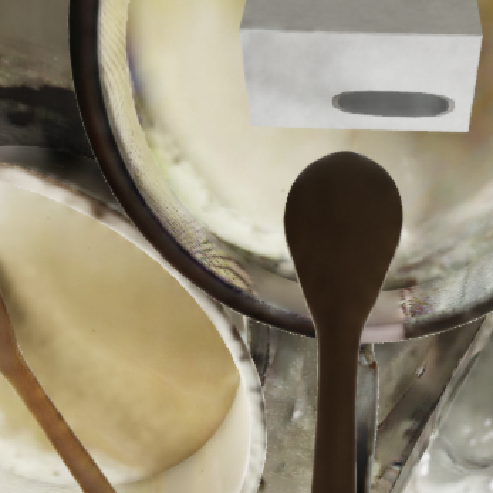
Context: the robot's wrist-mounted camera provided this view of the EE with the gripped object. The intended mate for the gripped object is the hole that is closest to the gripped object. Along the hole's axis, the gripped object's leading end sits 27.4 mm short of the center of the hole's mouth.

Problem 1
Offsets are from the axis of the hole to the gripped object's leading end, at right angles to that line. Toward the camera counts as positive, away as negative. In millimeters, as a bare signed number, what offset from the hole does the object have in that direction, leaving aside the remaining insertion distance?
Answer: -2.6

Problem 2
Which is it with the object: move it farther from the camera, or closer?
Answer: Move it closer to the camera, 2.6 mm.

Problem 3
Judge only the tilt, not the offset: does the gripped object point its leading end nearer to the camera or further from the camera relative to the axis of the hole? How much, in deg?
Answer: 5° nearer

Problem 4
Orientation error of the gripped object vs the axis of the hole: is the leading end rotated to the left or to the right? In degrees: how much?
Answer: 1° left
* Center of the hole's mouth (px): (393, 104)
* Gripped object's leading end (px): (346, 155)
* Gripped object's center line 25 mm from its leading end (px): (344, 207)
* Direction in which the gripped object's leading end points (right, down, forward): [0.01, -0.84, 0.54]
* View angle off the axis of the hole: 31°
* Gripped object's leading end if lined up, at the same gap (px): (394, 149)
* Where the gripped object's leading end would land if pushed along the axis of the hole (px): (348, 109)
